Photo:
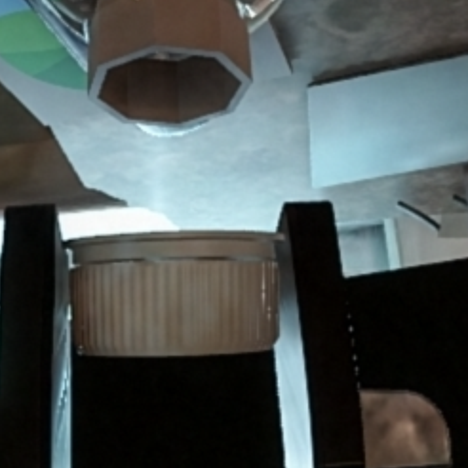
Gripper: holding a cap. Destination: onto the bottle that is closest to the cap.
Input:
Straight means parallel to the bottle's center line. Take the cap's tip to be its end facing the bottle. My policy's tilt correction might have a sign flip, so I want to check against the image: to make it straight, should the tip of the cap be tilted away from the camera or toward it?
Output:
The tip should be tilted away from the camera.
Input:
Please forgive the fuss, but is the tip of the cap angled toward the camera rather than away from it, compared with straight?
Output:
Yes
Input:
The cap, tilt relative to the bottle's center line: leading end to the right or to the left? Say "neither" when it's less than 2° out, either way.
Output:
neither
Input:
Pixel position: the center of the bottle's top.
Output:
(169, 89)
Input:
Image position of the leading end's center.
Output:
(172, 236)
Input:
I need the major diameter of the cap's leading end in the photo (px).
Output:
223
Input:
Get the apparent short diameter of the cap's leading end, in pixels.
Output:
17
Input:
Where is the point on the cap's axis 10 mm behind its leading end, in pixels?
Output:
(174, 309)
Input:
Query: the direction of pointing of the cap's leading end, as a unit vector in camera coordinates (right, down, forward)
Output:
[-0.03, -1.00, 0.03]
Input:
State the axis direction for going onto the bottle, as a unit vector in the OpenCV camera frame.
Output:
[-0.03, -0.95, 0.32]
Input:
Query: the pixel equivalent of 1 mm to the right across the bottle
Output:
6.8
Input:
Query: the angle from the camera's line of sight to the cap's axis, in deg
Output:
86
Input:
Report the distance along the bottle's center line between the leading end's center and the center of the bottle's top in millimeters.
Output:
22.9 mm
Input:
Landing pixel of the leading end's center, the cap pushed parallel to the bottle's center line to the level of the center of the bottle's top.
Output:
(167, 92)
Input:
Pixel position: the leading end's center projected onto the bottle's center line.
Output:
(174, 235)
